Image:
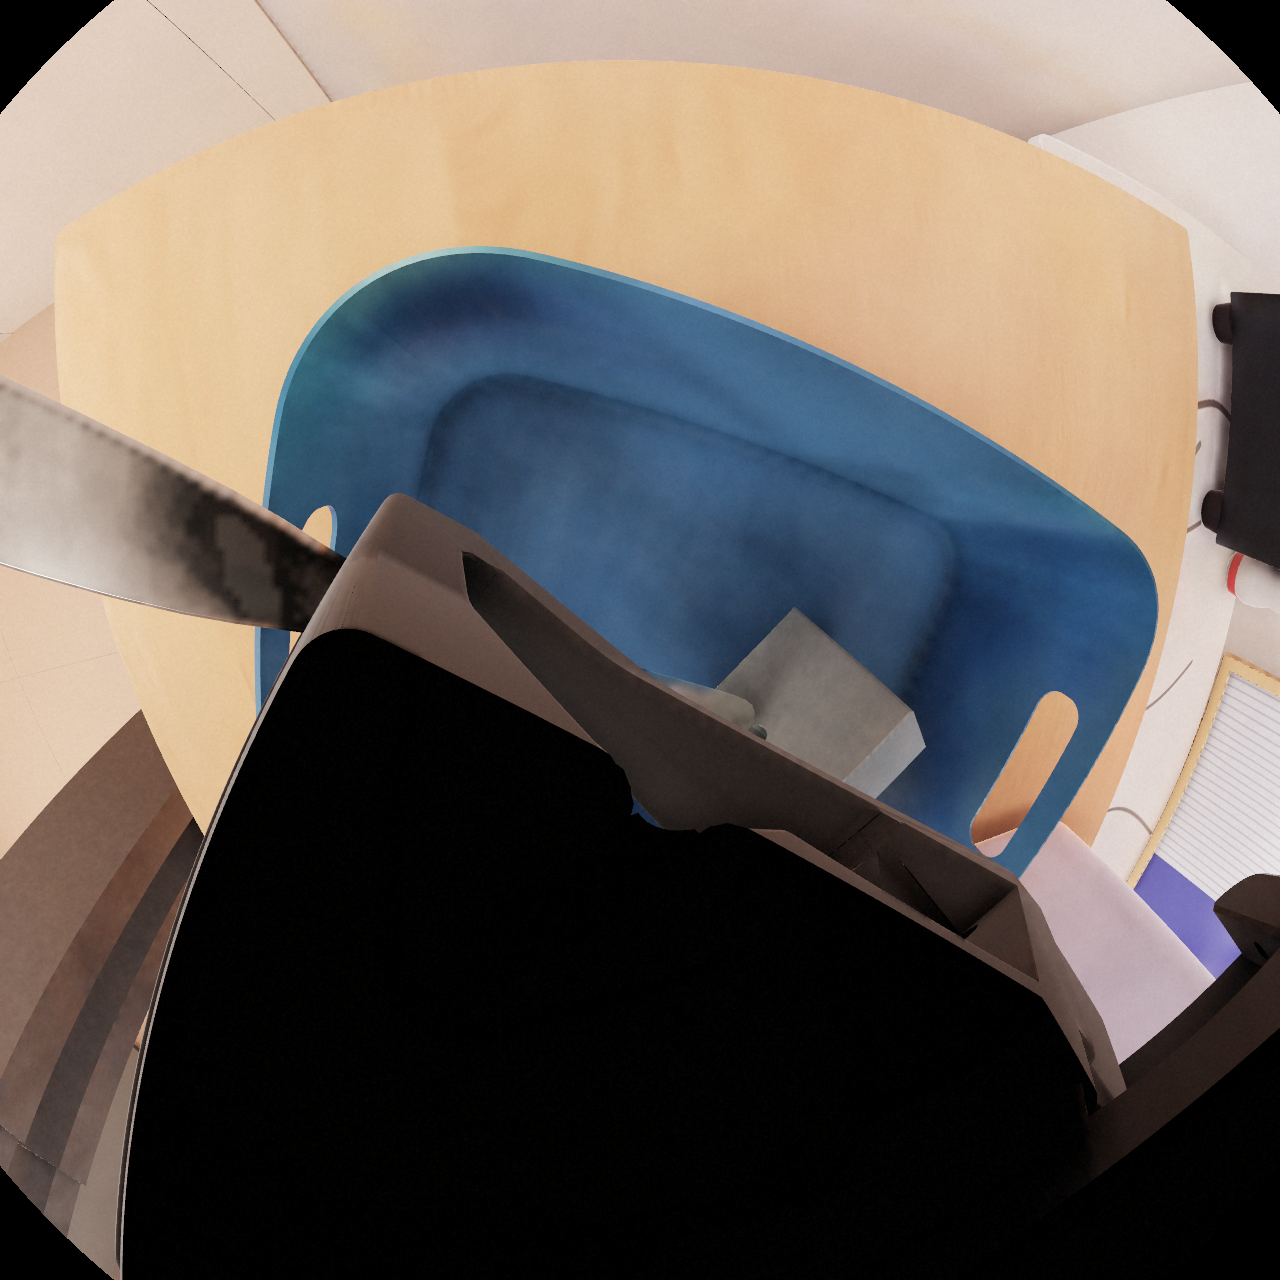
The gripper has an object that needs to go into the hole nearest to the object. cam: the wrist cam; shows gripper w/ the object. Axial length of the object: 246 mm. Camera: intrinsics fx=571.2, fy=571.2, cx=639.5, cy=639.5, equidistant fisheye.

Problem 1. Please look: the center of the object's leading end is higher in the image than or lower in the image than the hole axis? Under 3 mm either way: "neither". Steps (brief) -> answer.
Leading end at [742, 725], hole at [742, 748]
Gap along the axis ≈ 0.8 mm
Pushed straight in, it lands at [743, 725]
Its miss has a component of 22.5 px toward the top of the picture
Scale that way ≈ 3.47 px/mm
Offset = 22.5 / 3.47 = 6.5 mm
Final answer: Higher
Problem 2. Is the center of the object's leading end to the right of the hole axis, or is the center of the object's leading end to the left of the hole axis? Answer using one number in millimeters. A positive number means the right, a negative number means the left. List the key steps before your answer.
Leading end at [742, 725], hole at [742, 748]
Gap along the axis ≈ 0.8 mm
Pushed straight in, it lands at [743, 725]
Its miss has a component of 2.0 px to the right
Scale that way ≈ 3.41 px/mm
Offset = 2.0 / 3.41 = 0.6 mm
Final answer: 0.6
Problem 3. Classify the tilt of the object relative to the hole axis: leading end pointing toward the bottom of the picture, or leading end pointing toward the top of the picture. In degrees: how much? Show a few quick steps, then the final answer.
Leading end at [742, 725]
50 mm back along its center line: [649, 698]
If it were straight, that would be at [649, 660]
The difference has a component of 36.6 px toward the bottom of the picture
At about 4.56 px/mm, that's 36.6 / 4.56 = 8.0 mm
Its tail end leans asin(8.0 / 50) = 9° that way, so its leading end points toward the top of the picture
Final answer: Up, 9°
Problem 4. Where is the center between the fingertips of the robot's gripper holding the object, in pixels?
[391, 576]
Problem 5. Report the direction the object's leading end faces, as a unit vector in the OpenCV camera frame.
[0.53, 0.24, 0.82]
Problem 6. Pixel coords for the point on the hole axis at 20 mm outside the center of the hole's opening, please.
[712, 730]
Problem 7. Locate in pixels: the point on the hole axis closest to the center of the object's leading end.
[741, 748]
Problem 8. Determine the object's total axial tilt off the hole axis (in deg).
9°
